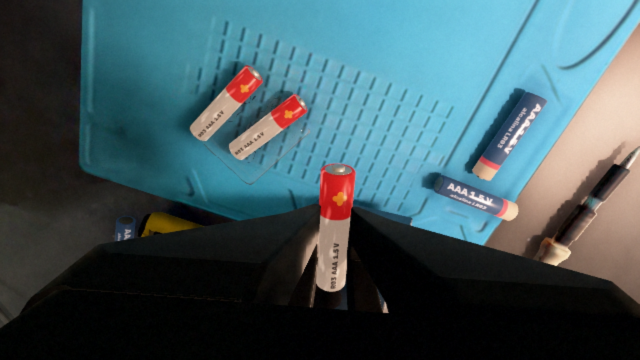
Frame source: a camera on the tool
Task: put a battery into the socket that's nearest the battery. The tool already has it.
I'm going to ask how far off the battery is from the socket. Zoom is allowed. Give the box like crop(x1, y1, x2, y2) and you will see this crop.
crop(240, 170, 420, 350)
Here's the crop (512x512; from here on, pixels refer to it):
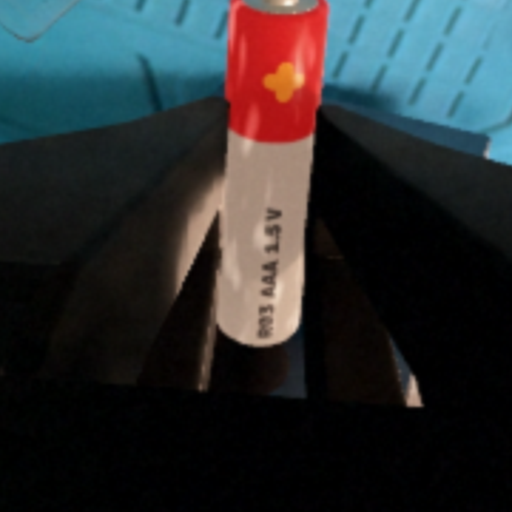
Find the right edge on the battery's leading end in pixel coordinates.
(299, 322)
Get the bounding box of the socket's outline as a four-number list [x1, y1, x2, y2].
[192, 327, 289, 399]
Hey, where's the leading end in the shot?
(257, 318)
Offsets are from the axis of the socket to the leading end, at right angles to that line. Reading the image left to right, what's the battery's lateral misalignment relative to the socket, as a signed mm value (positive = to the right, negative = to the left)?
+2 mm
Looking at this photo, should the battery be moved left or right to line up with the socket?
It should be moved left.
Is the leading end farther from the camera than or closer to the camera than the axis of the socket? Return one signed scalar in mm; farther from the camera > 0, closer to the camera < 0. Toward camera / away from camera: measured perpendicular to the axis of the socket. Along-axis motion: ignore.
5
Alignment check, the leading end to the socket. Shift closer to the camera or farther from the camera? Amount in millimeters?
5 mm closer
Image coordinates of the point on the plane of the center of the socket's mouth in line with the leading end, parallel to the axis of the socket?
(256, 335)
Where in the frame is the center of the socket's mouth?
(240, 361)
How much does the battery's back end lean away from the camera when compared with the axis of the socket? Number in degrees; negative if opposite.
0
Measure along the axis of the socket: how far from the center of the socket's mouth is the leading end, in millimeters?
3 mm
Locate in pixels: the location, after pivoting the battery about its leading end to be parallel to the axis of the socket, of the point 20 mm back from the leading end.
(266, 182)
